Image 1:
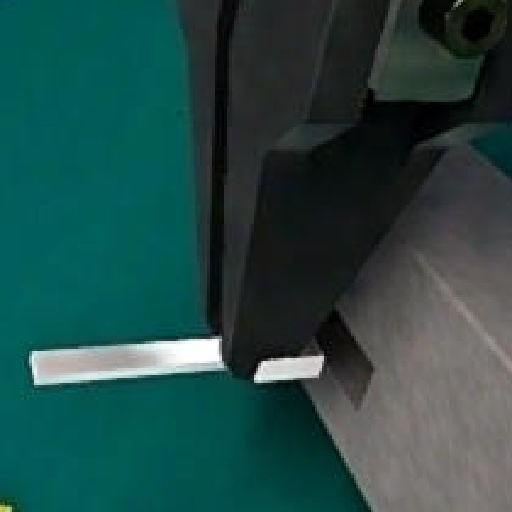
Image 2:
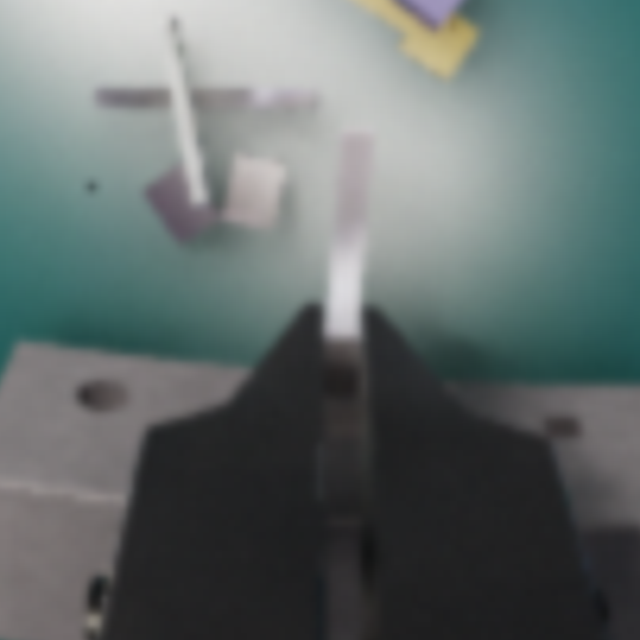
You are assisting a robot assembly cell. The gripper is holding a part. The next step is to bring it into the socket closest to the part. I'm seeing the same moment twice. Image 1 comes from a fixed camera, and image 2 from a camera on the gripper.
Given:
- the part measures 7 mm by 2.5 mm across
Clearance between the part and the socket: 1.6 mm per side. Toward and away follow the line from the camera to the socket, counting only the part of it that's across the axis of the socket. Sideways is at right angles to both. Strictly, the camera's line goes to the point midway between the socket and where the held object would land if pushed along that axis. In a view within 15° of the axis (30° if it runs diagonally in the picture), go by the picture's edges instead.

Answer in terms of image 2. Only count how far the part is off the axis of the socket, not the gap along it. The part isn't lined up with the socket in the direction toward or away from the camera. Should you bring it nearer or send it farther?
Farther
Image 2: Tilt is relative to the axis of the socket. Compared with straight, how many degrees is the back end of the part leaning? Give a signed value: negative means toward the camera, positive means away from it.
+3°
